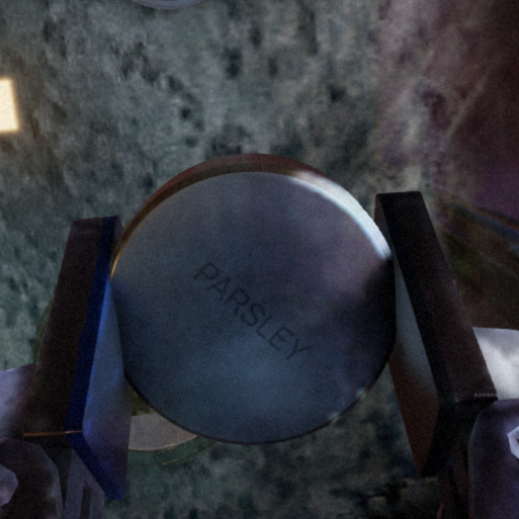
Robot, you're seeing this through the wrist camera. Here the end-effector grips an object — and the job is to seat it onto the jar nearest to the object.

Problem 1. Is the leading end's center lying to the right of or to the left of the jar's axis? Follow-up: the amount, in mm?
Right, 15.4 mm

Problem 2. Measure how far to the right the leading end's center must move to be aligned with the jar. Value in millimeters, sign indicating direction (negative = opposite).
-15.4

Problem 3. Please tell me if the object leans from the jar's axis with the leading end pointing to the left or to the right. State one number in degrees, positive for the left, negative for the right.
1

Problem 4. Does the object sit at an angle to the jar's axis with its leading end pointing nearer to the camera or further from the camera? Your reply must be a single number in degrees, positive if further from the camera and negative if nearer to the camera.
-1

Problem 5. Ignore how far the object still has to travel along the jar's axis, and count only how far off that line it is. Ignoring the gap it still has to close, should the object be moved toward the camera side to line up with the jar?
No

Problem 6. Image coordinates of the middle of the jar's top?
(139, 377)

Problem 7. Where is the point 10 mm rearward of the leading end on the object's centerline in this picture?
(252, 305)

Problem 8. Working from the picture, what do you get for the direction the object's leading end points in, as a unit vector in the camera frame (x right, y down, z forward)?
[-0.01, -0.21, 0.98]

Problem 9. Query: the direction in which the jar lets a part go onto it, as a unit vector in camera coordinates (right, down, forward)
[-0.01, -0.19, 0.98]

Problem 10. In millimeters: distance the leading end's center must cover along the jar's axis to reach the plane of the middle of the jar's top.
6.2 mm

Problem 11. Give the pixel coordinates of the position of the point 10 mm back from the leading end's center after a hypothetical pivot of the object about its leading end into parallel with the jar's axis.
(252, 304)

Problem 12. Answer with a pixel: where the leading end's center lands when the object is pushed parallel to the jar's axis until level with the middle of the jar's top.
(251, 274)

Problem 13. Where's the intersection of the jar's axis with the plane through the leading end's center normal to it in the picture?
(132, 393)
